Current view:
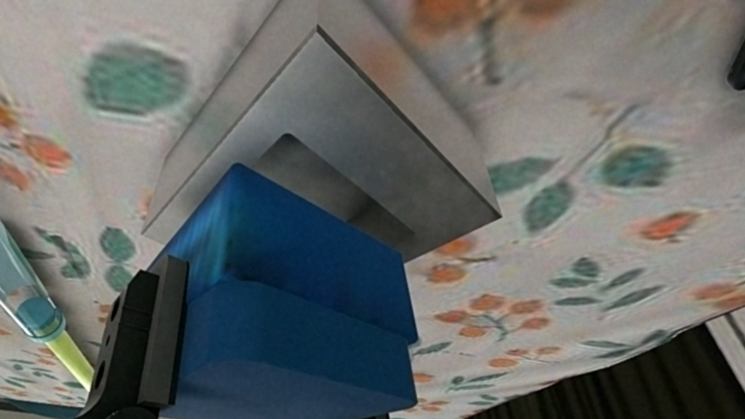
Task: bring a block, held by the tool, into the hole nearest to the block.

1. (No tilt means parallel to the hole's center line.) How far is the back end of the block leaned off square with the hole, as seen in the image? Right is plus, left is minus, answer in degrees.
4°
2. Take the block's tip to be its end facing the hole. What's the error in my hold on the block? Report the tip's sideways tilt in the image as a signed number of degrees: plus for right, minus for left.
-4°
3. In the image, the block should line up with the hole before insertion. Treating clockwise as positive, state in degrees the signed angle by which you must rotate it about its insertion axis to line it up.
+3°
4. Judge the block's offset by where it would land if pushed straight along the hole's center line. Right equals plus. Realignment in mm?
9.6 mm
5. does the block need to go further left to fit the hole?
no
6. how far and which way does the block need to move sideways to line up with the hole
9.6 mm right
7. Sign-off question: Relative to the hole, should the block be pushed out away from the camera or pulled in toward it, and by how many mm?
Out away from the camera, 10.2 mm
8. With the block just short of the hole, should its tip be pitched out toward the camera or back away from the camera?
Back away from the camera
